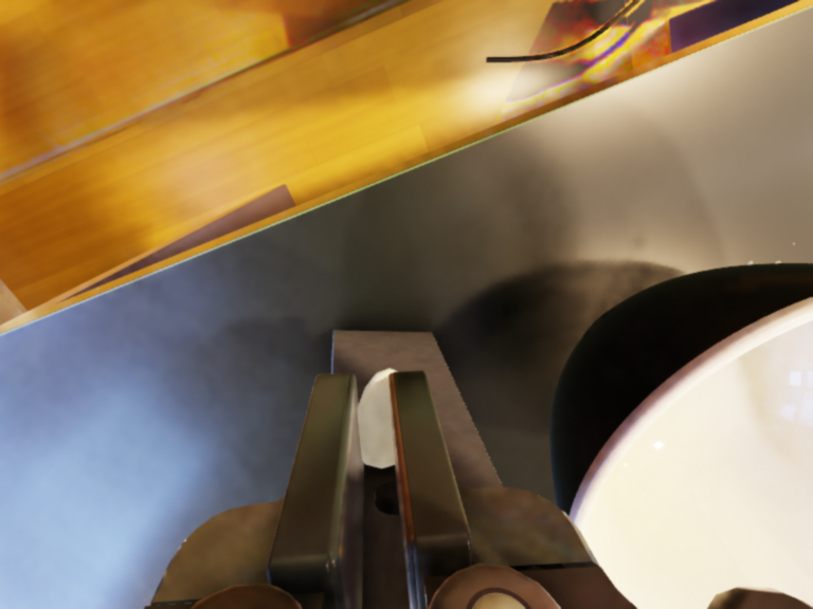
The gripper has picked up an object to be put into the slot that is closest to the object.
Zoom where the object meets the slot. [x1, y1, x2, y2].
[280, 330, 520, 570]
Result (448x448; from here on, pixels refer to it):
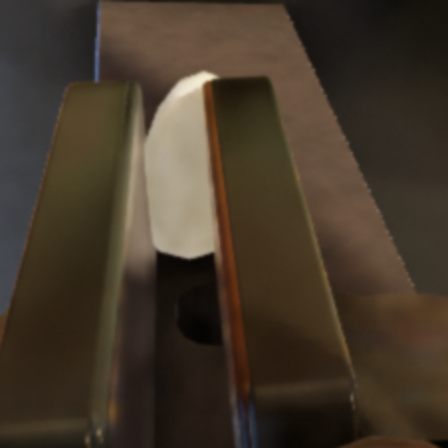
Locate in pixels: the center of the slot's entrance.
(257, 310)
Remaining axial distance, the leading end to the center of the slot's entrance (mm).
2.9 mm
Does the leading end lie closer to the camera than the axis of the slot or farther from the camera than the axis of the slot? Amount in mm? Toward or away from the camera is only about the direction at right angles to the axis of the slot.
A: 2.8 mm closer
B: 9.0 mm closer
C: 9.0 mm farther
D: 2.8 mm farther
D
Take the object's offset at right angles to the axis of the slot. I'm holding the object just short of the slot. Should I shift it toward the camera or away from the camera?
I should shift it toward the camera.
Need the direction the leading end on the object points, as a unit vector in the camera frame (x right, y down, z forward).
[-0.09, 0.96, 0.27]
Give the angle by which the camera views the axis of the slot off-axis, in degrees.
42°
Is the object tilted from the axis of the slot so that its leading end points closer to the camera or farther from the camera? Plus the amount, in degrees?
closer, 7°
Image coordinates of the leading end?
(189, 256)
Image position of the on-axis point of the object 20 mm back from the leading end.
(204, 80)
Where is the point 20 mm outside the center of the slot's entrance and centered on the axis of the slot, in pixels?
(283, 149)
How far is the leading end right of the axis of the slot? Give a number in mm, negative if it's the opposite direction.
-7.6
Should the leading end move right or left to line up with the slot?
right
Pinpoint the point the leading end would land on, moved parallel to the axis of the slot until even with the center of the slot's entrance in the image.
(187, 277)
